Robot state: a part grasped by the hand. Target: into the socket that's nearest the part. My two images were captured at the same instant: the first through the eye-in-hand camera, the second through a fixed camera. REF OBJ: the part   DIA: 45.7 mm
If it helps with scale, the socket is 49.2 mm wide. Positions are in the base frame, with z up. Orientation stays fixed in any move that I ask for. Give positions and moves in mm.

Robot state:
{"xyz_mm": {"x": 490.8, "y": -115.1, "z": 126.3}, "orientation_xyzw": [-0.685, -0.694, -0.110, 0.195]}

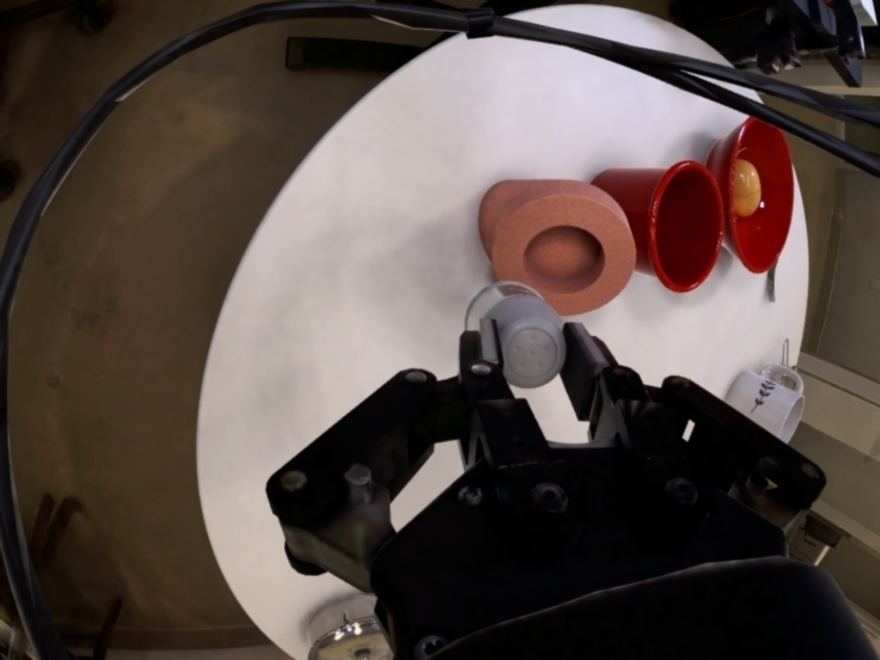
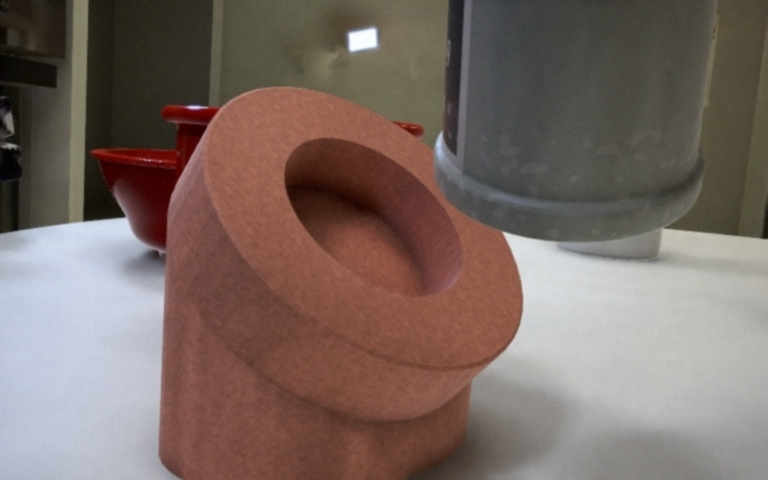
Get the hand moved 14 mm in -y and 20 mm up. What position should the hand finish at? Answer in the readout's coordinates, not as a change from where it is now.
{"x": 490.8, "y": -129.1, "z": 146.3}
